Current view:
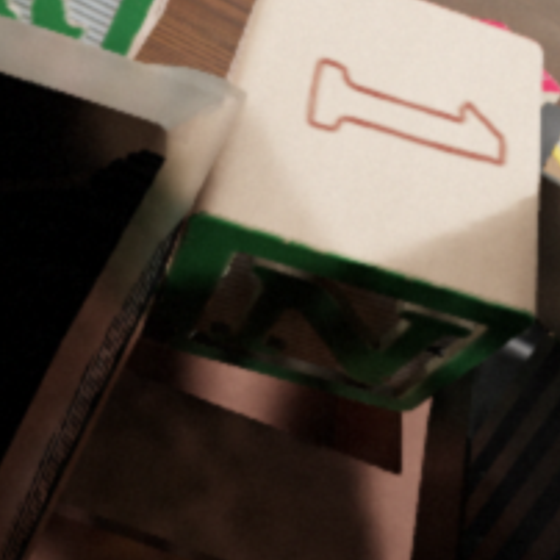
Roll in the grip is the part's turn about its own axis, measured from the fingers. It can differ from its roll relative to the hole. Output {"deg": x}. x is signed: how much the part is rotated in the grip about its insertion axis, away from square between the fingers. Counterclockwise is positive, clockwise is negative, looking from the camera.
{"deg": 3}
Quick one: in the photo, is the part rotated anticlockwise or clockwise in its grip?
It's rotated anticlockwise in its grip.
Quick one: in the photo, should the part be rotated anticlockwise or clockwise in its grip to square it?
It should be rotated clockwise in its grip.
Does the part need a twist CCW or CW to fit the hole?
It needs a 3° twist CW.
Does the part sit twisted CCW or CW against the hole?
It sits twisted 3° CCW.
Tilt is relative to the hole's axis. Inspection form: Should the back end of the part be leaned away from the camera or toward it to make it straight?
The back end should be leaned 23° away from the camera.
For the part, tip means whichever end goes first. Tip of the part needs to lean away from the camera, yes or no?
No
